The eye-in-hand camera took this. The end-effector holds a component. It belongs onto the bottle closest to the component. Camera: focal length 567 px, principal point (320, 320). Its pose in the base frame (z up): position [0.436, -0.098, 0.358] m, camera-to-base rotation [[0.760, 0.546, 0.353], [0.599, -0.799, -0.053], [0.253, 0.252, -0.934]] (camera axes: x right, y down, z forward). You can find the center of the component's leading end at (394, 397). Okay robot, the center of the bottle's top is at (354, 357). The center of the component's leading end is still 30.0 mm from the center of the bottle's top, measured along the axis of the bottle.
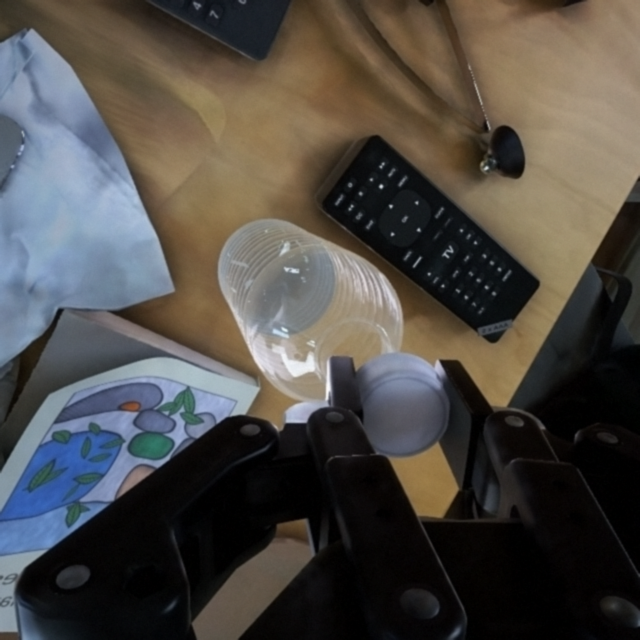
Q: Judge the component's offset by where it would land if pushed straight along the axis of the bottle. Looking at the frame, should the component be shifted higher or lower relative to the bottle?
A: Higher
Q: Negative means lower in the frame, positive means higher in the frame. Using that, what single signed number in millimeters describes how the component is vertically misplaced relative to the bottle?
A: -2 mm
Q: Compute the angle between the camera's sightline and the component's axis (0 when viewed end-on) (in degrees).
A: 28°
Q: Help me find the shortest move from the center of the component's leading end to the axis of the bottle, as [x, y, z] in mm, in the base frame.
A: [-3.5, 0.4, 0.0]
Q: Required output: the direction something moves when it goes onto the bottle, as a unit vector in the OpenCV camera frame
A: [-0.25, -0.25, 0.93]
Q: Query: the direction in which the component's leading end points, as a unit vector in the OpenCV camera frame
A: [-0.03, -0.32, 0.95]
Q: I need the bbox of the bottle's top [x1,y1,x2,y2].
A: [315, 318, 392, 395]
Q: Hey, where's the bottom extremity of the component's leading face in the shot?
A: (392, 440)
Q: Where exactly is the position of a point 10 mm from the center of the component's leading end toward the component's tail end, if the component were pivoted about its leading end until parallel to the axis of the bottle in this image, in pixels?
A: (408, 411)
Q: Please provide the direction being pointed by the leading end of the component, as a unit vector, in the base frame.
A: [0.14, 0.19, -0.97]
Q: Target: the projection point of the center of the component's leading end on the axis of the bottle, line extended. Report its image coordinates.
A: (386, 390)
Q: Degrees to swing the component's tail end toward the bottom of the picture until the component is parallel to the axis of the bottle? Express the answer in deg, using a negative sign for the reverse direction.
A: -4
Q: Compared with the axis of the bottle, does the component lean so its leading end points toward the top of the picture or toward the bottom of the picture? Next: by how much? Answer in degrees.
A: up, 4°
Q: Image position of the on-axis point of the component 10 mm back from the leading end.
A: (400, 413)
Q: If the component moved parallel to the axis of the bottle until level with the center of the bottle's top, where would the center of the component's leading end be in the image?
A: (361, 363)
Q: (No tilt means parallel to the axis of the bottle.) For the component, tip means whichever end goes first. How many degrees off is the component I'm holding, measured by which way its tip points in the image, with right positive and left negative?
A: 13°
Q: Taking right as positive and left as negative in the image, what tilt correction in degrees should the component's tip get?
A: -13°
